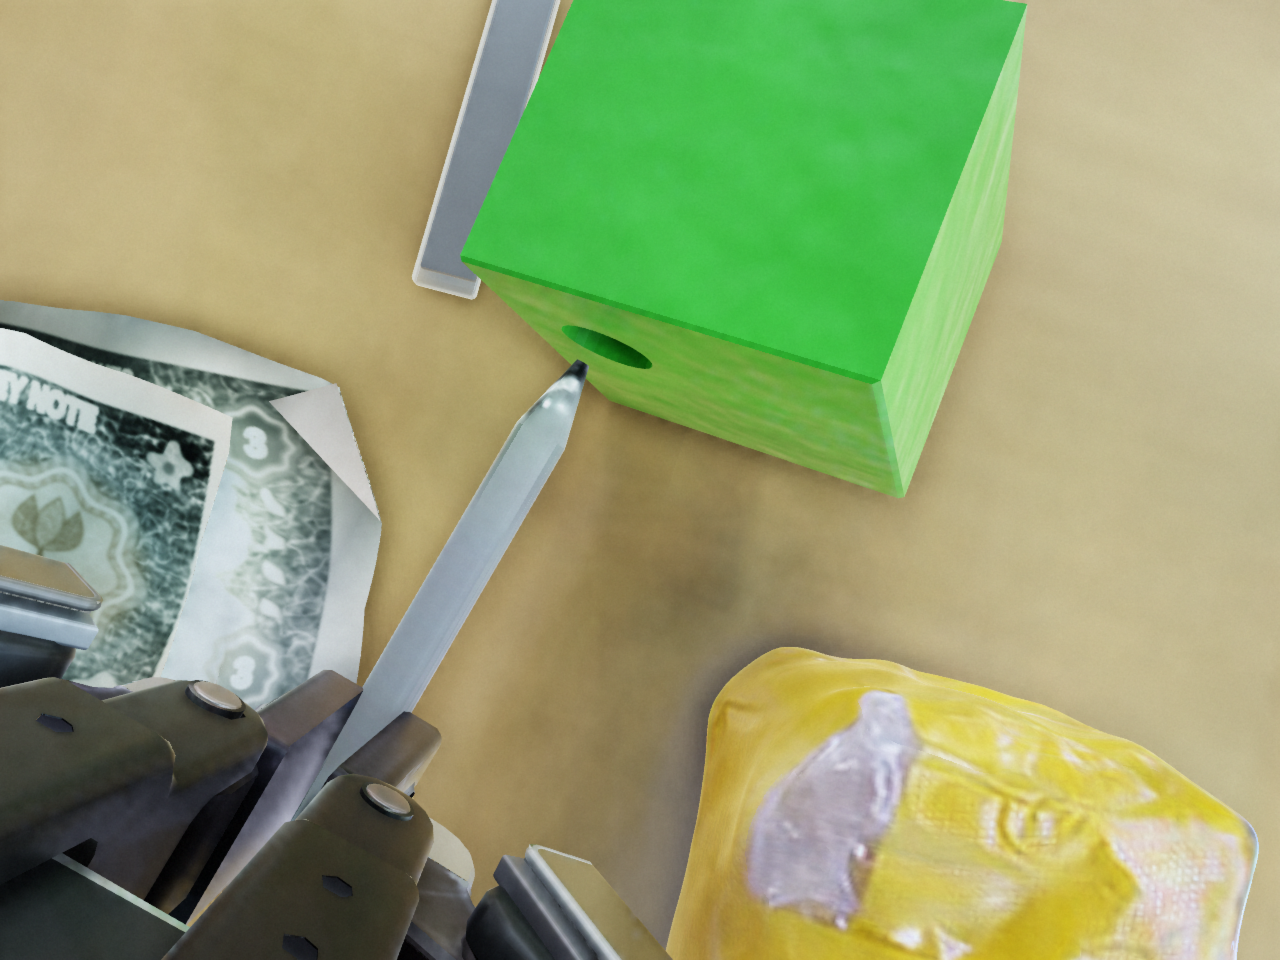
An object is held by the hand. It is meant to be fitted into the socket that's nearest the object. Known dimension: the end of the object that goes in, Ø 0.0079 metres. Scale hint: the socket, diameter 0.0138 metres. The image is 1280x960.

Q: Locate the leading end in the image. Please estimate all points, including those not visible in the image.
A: (582, 362)
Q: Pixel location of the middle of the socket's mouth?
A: (606, 347)
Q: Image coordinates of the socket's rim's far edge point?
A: (602, 356)
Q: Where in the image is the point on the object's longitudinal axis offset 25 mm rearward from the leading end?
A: (495, 515)
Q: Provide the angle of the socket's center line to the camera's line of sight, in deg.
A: 78
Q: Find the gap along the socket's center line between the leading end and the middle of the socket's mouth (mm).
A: 3
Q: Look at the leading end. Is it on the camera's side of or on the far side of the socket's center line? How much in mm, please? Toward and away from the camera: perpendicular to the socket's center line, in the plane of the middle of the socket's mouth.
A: 3 mm to the far side
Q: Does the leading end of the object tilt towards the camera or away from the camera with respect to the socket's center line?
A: towards
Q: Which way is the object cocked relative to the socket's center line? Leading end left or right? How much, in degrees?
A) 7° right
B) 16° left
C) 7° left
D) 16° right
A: A
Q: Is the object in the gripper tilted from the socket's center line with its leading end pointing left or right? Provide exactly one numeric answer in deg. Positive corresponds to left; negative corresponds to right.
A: -7
